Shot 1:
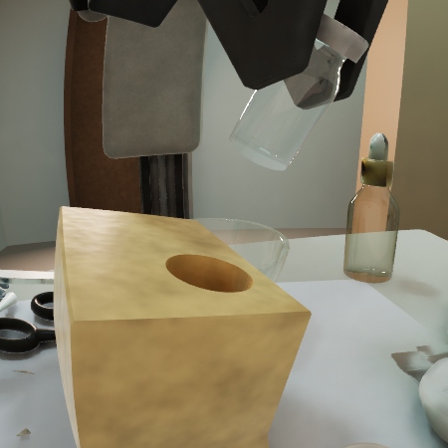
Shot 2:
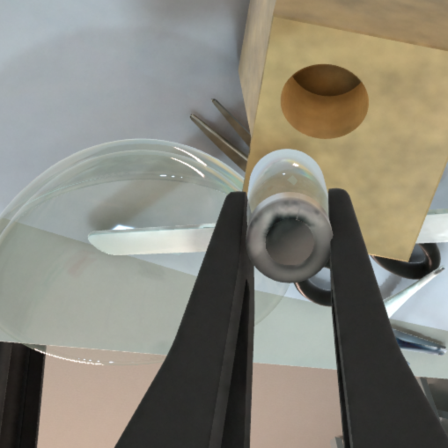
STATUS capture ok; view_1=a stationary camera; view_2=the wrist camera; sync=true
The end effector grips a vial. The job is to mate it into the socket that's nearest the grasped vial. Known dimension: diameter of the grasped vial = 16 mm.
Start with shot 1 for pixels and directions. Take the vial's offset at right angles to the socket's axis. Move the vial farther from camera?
No
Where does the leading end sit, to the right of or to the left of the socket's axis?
Right
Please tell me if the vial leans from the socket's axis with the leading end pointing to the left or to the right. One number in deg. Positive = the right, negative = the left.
-11
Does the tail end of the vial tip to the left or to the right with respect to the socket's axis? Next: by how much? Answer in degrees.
11 degrees right
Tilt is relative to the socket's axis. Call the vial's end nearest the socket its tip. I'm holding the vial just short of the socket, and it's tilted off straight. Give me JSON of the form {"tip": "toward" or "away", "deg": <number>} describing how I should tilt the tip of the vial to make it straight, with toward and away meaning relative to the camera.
{"tip": "toward", "deg": 22}
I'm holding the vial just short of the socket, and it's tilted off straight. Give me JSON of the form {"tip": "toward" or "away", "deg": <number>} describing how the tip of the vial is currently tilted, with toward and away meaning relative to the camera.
{"tip": "away", "deg": 22}
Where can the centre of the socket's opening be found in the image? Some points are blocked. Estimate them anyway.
(209, 271)
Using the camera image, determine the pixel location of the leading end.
(259, 150)
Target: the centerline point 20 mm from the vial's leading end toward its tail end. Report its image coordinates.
(304, 78)
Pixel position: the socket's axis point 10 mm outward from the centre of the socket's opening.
(220, 231)
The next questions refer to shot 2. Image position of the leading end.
(286, 185)
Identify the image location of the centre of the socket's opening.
(324, 102)
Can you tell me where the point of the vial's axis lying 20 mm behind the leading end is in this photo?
(288, 215)
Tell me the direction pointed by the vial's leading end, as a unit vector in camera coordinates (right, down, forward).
[-0.01, -0.22, 0.98]
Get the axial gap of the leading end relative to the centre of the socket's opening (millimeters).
30.0
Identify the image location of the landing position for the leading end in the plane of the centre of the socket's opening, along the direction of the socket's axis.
(298, 109)
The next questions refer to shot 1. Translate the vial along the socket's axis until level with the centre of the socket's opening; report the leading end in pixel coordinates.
(225, 267)
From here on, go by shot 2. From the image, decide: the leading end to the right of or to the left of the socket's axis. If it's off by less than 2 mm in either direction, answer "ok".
Left
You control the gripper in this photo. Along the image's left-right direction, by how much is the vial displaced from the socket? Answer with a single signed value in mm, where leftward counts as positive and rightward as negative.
+6.2 mm
